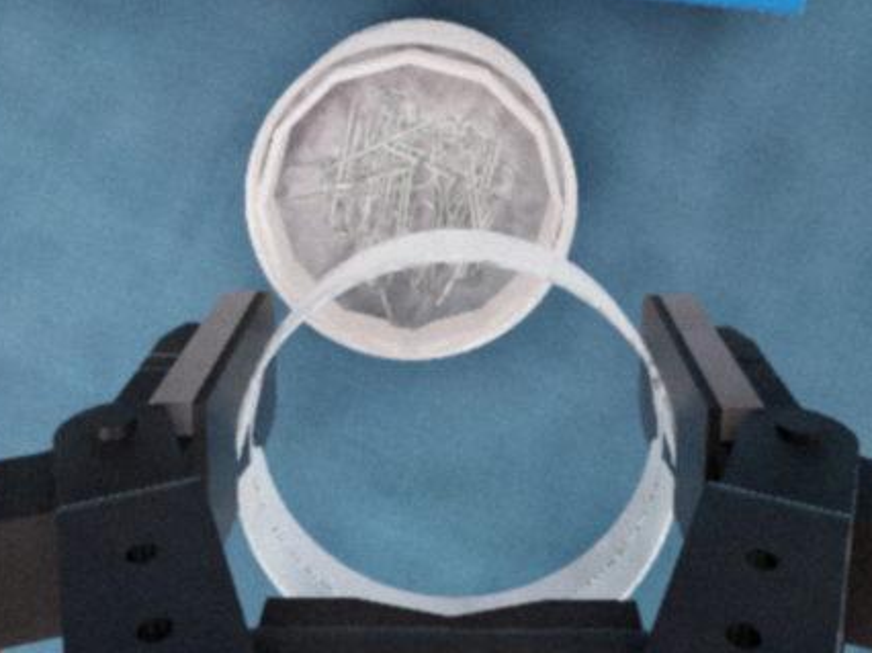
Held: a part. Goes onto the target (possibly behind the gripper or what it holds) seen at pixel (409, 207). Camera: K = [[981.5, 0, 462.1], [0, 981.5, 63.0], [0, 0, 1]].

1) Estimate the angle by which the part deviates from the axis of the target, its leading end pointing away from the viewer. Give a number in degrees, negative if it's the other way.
-2

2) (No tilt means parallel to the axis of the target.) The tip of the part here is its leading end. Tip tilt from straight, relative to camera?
2° toward the camera.

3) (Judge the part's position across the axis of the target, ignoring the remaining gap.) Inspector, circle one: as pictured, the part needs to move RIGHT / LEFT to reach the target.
Left

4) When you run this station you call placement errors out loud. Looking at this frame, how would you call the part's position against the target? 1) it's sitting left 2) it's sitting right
2

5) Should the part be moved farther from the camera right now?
No

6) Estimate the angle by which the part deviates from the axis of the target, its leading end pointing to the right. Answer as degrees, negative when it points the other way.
-1

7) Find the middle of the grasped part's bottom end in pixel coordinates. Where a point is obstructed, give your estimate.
x=456, y=419

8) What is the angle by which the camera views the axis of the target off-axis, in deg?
16°

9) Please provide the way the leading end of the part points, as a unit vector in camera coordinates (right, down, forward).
[0.00, -0.16, 0.99]

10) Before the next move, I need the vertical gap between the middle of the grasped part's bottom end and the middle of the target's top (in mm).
23.7 mm

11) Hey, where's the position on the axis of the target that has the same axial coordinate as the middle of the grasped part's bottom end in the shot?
x=400, y=253

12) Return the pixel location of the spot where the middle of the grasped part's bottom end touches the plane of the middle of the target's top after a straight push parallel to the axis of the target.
x=457, y=350
